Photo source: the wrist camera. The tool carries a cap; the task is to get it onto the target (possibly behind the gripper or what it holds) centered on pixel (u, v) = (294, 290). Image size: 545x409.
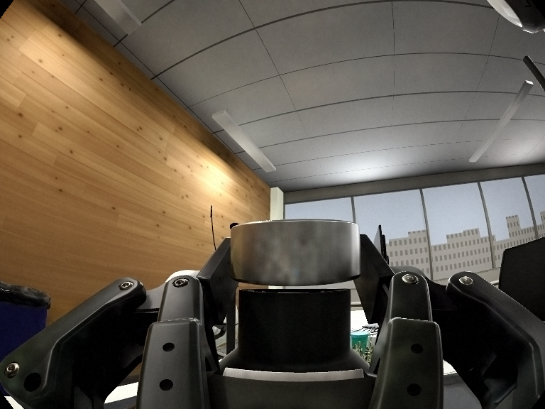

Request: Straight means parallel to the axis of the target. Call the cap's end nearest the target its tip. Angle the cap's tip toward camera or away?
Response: toward
